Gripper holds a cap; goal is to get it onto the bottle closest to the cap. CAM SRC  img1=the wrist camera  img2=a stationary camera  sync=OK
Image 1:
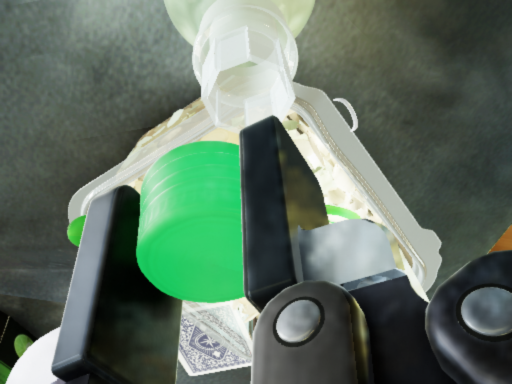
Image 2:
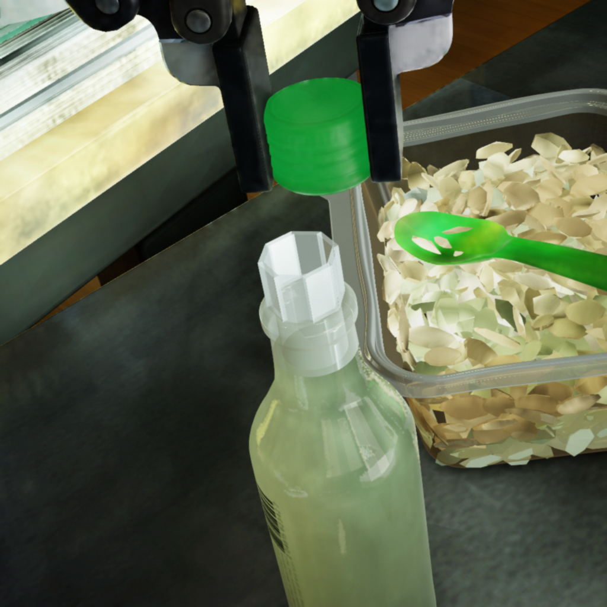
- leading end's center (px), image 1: (210, 189)
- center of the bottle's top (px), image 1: (248, 97)
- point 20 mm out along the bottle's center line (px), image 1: (252, 153)
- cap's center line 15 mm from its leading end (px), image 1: (212, 248)
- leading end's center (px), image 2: (327, 169)
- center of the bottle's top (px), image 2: (298, 254)
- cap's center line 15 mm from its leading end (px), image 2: (317, 112)
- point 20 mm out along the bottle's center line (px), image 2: (285, 186)
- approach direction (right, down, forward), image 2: [0.14, 0.76, 0.63]
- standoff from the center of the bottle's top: 22.8 mm
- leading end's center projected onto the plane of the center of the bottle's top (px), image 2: (339, 247)
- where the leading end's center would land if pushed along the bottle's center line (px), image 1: (211, 122)
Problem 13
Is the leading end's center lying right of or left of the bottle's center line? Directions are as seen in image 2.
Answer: right
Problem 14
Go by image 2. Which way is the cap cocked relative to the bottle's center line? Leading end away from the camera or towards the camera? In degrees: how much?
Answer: towards, 3°
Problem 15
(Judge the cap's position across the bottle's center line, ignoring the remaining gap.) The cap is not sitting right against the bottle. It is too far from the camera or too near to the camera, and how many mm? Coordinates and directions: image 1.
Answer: Too far from the camera, by 6.2 mm.
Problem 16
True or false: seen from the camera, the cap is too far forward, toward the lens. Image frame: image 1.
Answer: False
